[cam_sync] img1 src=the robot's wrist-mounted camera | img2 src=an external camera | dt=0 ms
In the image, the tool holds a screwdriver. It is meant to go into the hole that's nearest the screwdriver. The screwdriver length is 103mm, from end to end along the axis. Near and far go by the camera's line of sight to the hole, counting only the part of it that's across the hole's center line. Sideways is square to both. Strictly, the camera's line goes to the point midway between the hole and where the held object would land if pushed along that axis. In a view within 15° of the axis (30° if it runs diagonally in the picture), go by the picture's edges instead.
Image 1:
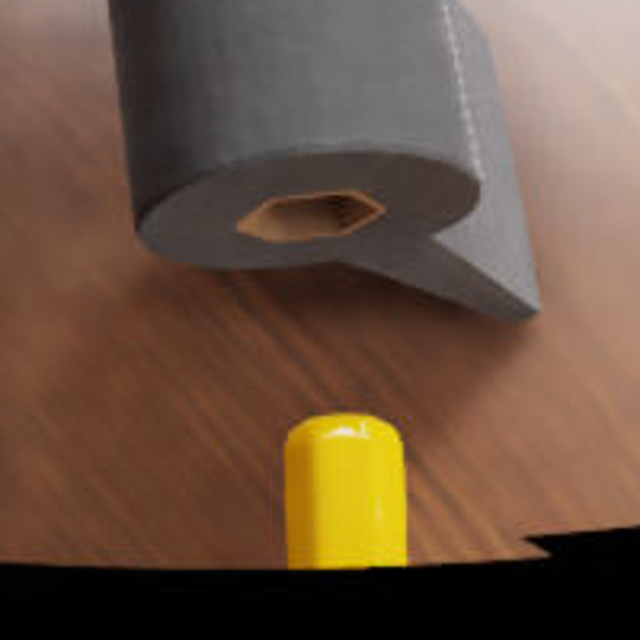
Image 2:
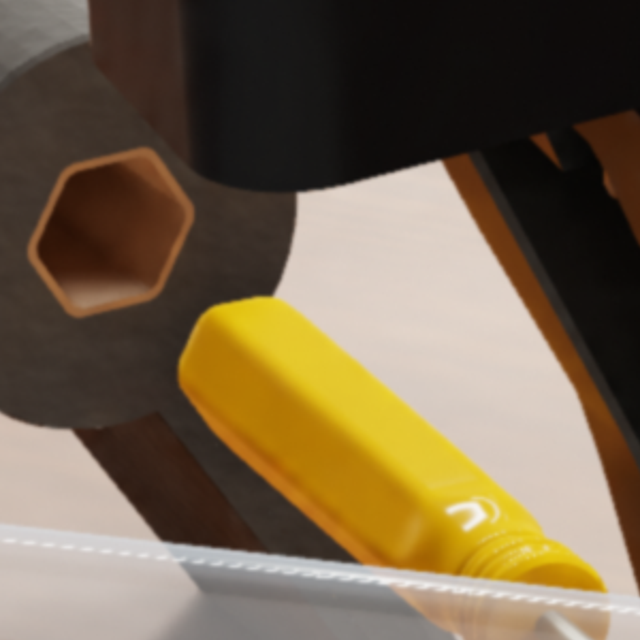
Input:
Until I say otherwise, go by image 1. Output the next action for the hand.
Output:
Tilt the screwdriver's back end 6° to the right and 3° further from the camera, pivoting on its leading end. Move the screwdriver 2.6 mm nearer to the camera. Then slide it straight in.
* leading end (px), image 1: (342, 417)
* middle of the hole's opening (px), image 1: (310, 217)
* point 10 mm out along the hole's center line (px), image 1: (326, 327)
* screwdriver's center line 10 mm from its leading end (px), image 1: (346, 533)
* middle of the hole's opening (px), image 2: (111, 232)
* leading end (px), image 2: (234, 354)
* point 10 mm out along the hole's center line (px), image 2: (177, 281)
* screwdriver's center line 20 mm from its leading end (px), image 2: (348, 452)
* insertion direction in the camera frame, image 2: [-0.42, -0.32, 0.85]
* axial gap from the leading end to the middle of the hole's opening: 17.4 mm
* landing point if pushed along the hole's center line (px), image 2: (118, 266)
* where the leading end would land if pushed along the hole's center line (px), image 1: (314, 226)
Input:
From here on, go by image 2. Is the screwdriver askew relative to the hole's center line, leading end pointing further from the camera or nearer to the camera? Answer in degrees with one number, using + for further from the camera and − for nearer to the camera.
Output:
+6
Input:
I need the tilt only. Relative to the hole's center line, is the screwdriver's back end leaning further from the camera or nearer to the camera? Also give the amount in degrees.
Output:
6° nearer
